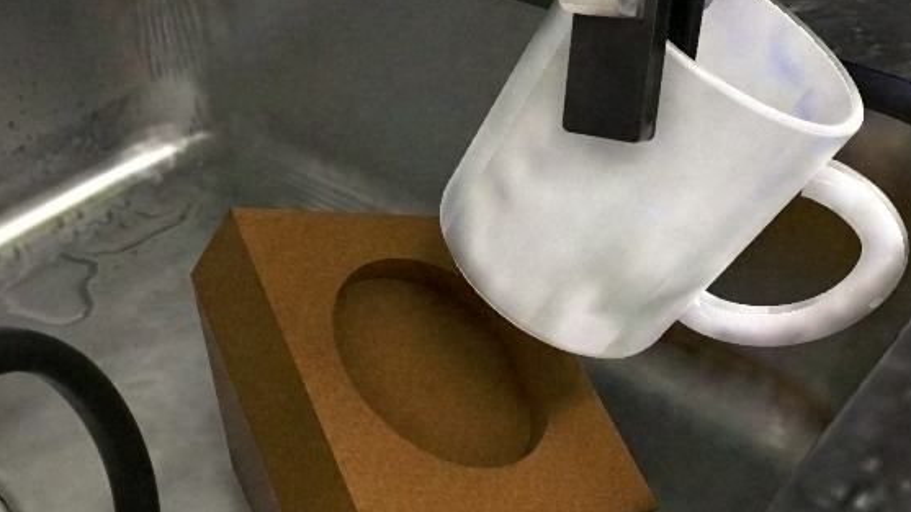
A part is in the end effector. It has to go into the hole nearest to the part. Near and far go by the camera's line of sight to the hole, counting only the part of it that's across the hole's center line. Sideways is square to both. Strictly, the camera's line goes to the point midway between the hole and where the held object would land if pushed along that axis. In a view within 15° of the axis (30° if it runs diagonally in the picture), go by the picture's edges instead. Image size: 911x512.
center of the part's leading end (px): [548, 265]
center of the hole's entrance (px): [445, 357]
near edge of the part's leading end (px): [500, 318]
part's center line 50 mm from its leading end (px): [643, 139]
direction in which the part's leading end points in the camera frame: [-0.45, 0.64, 0.62]
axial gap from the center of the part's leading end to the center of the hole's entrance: 37.7 mm
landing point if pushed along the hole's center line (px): [481, 338]
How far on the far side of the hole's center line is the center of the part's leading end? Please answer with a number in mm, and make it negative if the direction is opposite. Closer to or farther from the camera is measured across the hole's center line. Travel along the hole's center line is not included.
19.2
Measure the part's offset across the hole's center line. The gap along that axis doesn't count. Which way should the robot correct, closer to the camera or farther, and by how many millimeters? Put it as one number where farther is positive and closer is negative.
-19.2 mm
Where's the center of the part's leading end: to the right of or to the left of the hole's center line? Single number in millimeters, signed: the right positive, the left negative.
4.0
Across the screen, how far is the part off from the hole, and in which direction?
4.0 mm to the right
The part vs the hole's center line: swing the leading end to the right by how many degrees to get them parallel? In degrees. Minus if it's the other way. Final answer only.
-5.2
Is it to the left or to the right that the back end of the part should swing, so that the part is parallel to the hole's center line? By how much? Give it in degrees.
right, 5.2 degrees
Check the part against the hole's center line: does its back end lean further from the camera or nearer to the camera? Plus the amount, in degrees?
further, 0.9 degrees
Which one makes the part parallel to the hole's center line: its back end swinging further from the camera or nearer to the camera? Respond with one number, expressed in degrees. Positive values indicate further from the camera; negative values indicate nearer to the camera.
-0.9
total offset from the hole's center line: 19.6 mm
